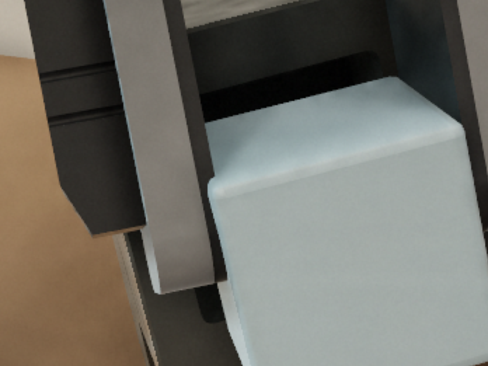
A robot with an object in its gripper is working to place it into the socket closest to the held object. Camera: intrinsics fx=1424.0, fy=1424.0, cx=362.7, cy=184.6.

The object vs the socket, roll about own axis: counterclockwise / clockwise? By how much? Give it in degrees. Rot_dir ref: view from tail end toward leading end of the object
0 deg
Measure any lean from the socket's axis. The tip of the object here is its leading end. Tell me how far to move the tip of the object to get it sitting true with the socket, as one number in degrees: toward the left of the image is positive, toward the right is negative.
3°
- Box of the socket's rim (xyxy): [148, 47, 419, 326]
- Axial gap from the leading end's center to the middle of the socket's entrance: 8.0 mm
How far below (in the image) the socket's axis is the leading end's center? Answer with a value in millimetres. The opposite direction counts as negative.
-0.3
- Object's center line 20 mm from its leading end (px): (355, 263)
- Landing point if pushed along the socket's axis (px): (295, 185)
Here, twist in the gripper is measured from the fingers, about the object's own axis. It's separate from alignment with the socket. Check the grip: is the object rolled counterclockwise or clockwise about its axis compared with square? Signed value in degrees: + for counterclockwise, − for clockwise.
5
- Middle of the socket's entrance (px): (289, 188)
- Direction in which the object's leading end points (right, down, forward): [-0.23, -0.26, 0.94]
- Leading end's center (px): (312, 205)
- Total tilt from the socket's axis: 3 deg
